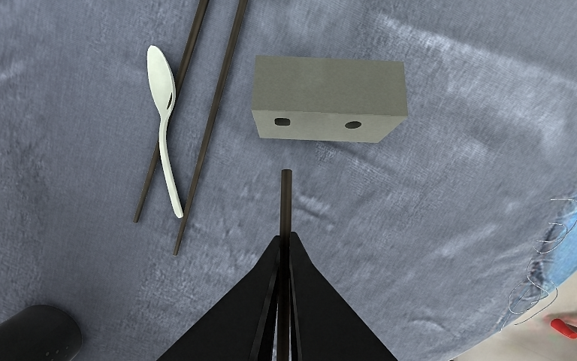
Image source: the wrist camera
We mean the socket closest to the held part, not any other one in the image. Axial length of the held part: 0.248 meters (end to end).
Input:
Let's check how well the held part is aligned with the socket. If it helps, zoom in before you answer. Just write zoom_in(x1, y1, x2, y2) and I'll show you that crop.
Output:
zoom_in(220, 90, 380, 250)
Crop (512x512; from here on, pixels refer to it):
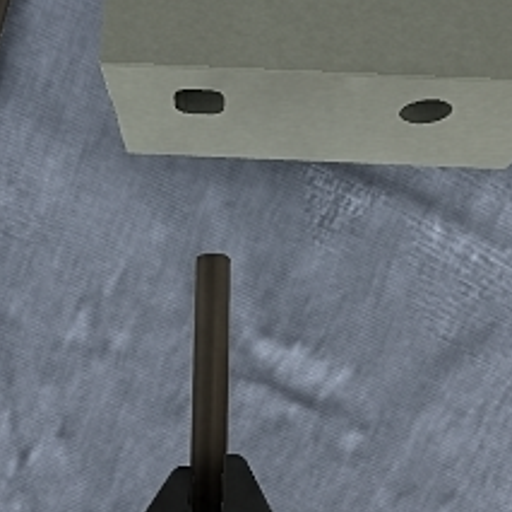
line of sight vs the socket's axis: 62 degrees
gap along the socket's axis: 32 mm
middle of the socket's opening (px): (199,102)
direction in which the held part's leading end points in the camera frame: [0.02, -0.98, 0.22]
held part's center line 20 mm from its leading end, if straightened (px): (208,368)
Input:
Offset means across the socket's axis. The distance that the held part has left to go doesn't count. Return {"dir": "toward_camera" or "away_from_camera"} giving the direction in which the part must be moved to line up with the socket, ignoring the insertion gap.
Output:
{"dir": "away_from_camera"}
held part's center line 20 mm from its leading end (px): (210,368)
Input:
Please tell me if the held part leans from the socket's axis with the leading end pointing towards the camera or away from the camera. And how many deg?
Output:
1 degree away
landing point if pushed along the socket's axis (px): (220,95)
